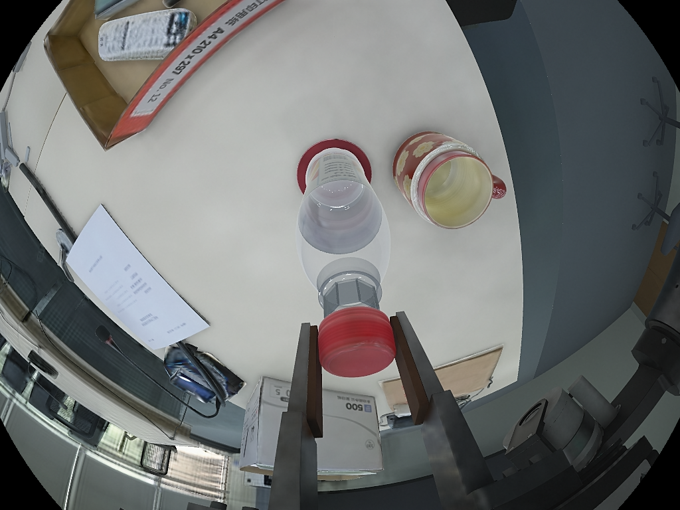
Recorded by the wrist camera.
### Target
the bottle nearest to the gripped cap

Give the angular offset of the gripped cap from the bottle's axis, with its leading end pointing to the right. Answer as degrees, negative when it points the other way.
0
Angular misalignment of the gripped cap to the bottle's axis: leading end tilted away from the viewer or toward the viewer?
Toward
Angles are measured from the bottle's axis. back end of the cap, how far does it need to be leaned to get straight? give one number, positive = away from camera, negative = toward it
-4°
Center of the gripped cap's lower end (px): [354, 328]
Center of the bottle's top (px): [353, 320]
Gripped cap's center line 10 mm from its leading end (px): [356, 347]
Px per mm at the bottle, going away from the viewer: 1.4
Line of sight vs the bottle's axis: 50 degrees
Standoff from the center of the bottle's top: 4.3 mm
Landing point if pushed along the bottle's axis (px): [353, 321]
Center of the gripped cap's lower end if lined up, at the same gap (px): [354, 327]
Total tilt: 4 degrees
